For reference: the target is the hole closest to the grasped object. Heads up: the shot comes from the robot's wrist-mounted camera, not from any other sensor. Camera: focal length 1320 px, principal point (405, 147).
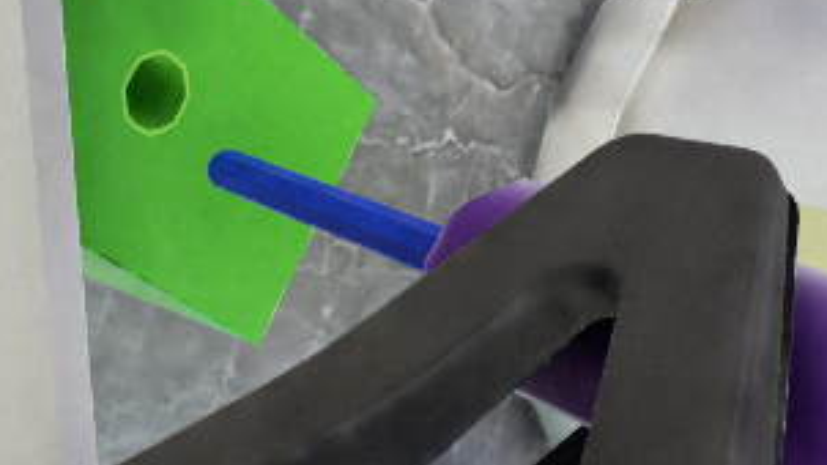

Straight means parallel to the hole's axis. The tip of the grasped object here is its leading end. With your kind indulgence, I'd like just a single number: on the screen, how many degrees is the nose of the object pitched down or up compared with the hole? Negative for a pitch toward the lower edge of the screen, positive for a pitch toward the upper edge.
+3°
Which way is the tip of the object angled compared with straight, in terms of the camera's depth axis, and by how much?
Away from the camera, 8°
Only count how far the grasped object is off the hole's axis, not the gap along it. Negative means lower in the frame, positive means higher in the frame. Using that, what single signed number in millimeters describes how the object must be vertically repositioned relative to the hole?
+6.8 mm
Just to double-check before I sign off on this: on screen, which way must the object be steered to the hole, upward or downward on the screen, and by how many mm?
Upward, 6.8 mm
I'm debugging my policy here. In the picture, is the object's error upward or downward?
Downward
